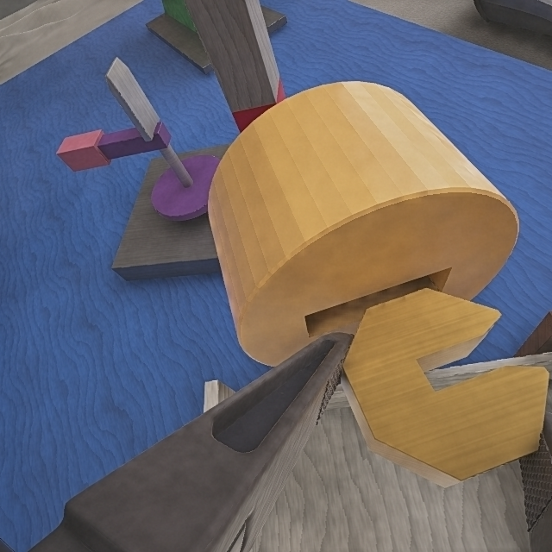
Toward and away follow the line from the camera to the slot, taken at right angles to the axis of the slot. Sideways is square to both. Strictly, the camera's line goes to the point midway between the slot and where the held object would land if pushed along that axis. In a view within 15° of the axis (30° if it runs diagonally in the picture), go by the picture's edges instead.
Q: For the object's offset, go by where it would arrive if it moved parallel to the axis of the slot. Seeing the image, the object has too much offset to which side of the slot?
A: The right

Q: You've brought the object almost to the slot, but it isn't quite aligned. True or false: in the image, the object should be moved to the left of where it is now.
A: True

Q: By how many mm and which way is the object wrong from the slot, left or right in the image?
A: 3 mm right

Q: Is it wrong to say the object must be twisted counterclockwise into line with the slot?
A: No

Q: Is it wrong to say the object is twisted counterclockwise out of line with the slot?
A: Yes

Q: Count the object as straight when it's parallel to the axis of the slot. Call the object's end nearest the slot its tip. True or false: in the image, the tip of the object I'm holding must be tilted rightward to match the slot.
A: True
